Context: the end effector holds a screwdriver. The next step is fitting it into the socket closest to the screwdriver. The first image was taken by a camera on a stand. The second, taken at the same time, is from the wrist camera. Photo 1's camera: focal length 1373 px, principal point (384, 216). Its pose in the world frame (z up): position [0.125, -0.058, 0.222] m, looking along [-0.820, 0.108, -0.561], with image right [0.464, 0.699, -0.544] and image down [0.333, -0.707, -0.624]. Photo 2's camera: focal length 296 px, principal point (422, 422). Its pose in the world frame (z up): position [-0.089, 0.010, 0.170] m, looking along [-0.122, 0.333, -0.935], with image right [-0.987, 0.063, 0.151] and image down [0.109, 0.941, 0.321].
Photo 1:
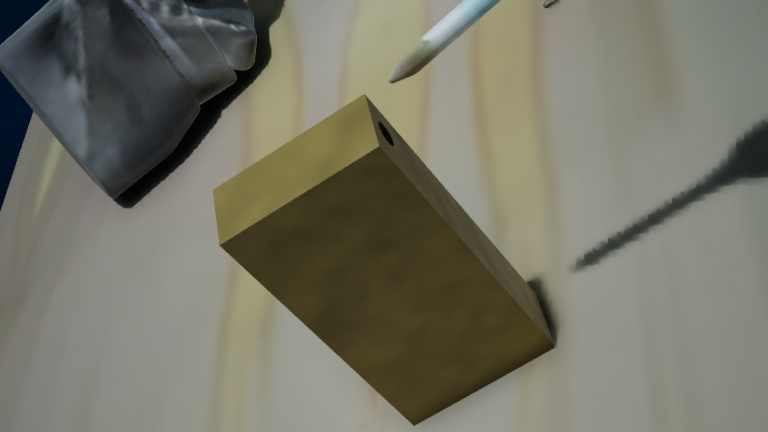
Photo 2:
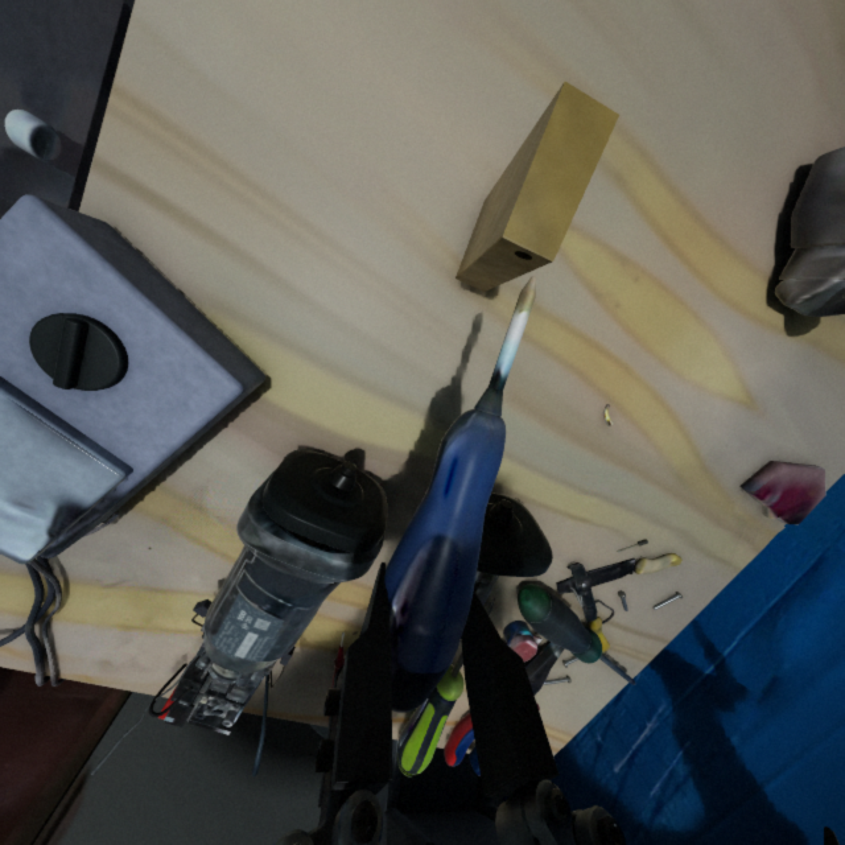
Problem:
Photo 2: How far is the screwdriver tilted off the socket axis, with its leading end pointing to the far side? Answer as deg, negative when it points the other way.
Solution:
8
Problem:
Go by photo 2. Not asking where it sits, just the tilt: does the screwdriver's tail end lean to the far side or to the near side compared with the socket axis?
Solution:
near side
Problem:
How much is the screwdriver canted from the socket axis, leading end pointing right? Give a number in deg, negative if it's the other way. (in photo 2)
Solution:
-6
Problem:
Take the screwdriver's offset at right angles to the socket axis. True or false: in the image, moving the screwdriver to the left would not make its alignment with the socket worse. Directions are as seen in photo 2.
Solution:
True
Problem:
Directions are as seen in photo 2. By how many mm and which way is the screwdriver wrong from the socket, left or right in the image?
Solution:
6.5 mm right
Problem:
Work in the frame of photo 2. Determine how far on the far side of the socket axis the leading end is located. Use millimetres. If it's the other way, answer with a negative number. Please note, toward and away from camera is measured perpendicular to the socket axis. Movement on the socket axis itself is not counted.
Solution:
-7.8
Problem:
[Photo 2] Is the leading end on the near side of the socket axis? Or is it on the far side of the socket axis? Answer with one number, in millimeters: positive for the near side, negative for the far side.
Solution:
7.8
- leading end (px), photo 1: (389, 81)
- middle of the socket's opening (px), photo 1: (385, 133)
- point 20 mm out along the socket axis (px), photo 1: (457, 89)
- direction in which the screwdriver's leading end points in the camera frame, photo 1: [-0.72, 0.63, 0.30]
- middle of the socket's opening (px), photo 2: (523, 255)
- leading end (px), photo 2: (533, 276)
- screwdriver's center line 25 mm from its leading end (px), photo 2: (511, 347)
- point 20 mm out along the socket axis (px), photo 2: (500, 309)
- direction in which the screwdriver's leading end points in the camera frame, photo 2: [0.28, -0.95, -0.11]
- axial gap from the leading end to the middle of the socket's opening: 7.8 mm
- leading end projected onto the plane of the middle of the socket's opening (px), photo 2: (544, 253)
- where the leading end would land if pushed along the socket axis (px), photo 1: (361, 99)
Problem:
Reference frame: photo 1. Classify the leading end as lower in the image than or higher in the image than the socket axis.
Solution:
higher
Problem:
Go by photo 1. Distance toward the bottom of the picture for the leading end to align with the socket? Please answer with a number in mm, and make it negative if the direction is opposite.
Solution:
9.8
